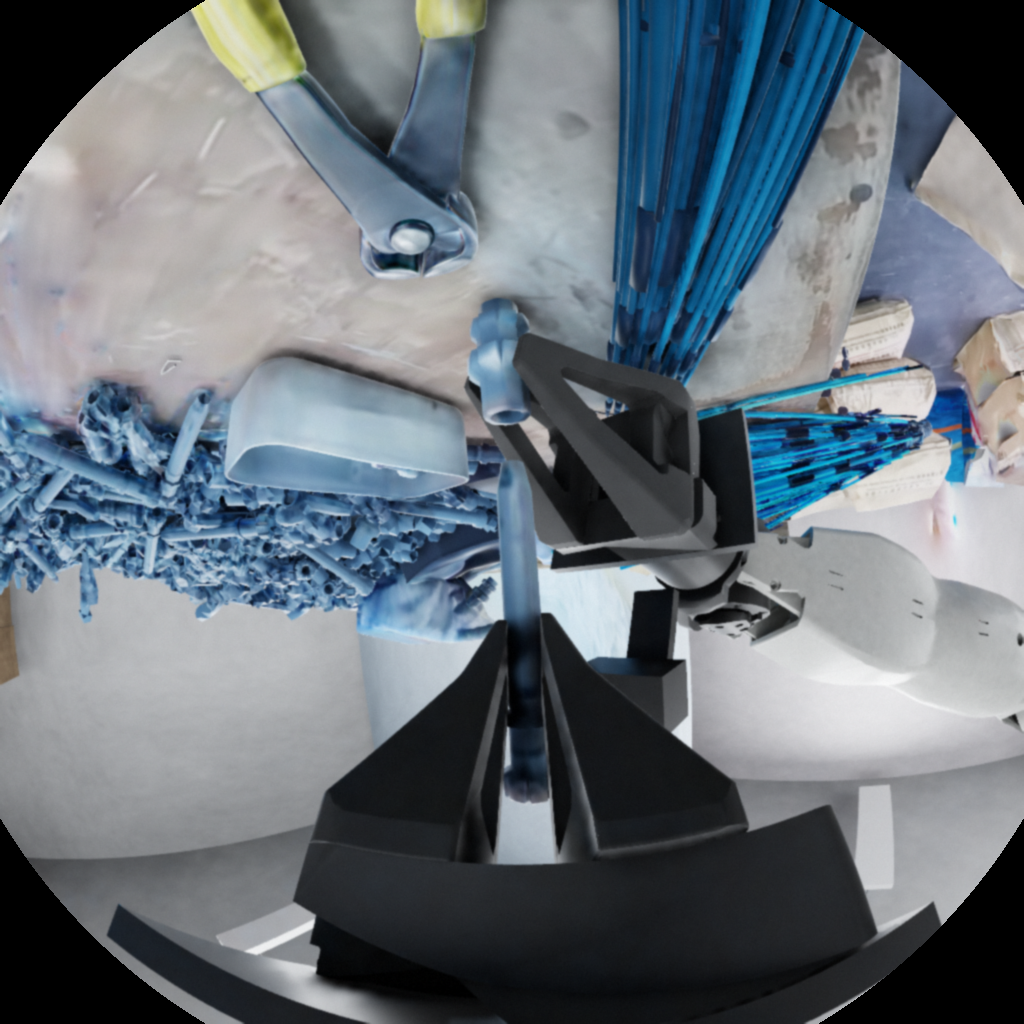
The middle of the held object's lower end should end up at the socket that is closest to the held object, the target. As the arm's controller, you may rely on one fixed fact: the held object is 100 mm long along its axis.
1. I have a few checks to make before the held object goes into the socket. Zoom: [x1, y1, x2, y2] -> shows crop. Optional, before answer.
[380, 340, 630, 590]
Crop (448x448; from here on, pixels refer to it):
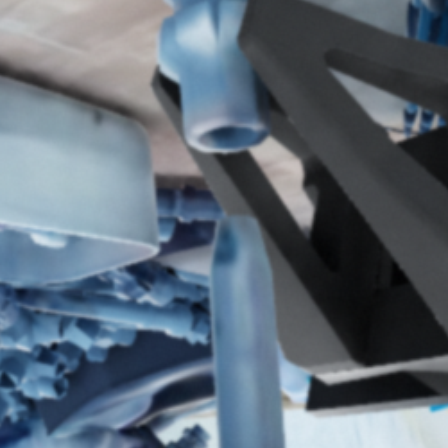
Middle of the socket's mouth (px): [228, 137]
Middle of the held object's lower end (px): [236, 222]
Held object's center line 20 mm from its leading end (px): [244, 339]
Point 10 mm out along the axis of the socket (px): [233, 191]
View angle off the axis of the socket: 68.0°
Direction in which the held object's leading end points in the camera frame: [-0.07, -0.97, 0.21]
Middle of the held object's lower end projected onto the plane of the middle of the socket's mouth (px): [228, 136]
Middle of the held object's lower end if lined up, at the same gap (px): [236, 222]
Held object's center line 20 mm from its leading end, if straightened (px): [248, 340]
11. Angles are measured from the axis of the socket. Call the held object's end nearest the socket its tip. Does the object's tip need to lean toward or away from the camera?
It needs to lean toward the camera.
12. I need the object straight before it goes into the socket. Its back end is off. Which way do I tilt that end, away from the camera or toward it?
Away from the camera.
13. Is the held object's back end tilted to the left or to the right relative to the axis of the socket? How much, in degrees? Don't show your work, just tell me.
1.5° left
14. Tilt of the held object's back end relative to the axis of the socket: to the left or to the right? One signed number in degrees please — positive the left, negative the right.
+1.5
